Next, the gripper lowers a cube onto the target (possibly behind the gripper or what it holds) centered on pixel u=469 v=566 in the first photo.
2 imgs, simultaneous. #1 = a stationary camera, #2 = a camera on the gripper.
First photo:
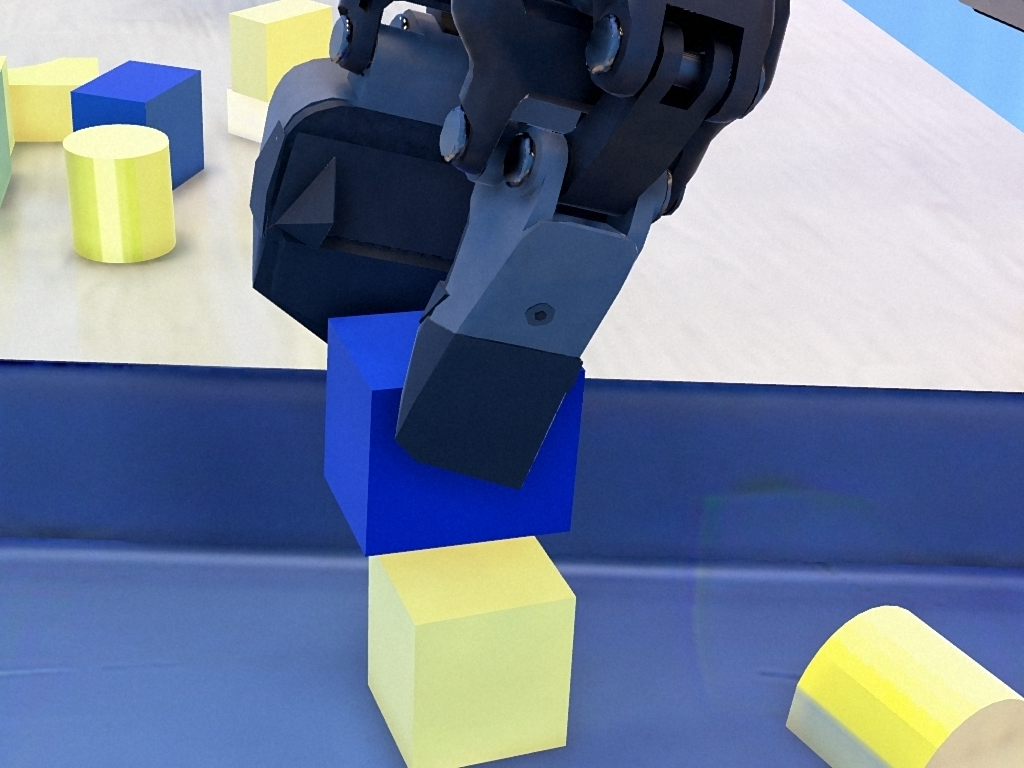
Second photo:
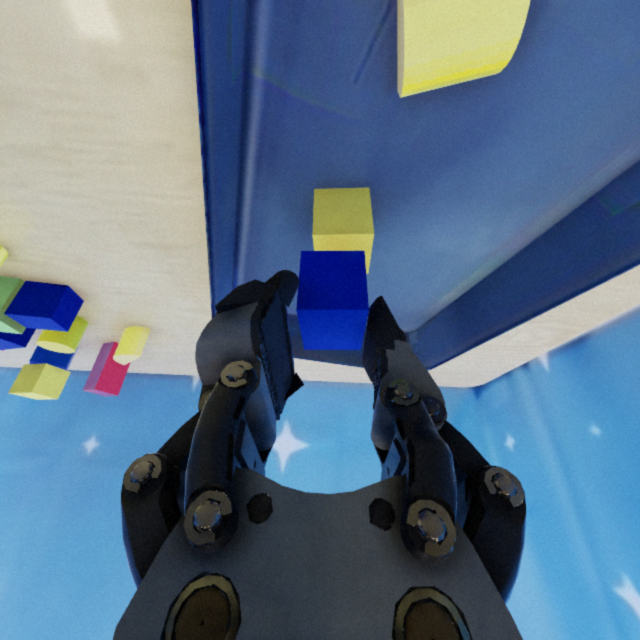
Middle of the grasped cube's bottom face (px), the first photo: [444, 503]
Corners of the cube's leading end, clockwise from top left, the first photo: [324, 475], [516, 454], [570, 531], [365, 556]
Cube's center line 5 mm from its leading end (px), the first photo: [446, 477]
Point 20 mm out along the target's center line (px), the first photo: [473, 464]
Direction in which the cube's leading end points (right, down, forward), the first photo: [-0.07, 0.89, 0.44]
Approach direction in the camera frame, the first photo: [-0.04, 0.89, 0.45]
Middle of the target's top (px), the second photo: [342, 256]
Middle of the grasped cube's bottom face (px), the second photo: [332, 277]
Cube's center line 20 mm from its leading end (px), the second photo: [332, 312]
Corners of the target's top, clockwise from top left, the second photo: [312, 234], [374, 233], [368, 274], [316, 274]
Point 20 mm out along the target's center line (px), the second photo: [343, 289]
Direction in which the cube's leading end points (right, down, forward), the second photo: [0.03, -0.86, 0.51]
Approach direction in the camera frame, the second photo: [0.03, -0.87, 0.49]
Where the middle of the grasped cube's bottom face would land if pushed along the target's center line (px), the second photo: [332, 260]
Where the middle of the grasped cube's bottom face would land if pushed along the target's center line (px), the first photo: [443, 554]
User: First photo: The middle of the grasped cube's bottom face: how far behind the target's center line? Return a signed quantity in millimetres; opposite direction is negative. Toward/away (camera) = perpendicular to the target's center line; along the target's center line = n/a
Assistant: 3.6
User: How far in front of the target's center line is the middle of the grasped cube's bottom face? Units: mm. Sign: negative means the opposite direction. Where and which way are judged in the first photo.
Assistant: -3.6
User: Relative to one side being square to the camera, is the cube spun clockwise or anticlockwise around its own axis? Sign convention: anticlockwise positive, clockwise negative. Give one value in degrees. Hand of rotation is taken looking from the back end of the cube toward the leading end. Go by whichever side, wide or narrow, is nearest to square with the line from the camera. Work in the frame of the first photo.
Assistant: 19.3
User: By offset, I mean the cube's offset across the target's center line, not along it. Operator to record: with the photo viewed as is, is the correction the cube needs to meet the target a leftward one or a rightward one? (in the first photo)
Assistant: Rightward
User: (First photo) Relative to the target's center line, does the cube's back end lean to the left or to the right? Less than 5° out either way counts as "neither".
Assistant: neither
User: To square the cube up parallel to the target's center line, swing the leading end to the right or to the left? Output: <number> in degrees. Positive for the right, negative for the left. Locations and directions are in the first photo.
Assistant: 1.6
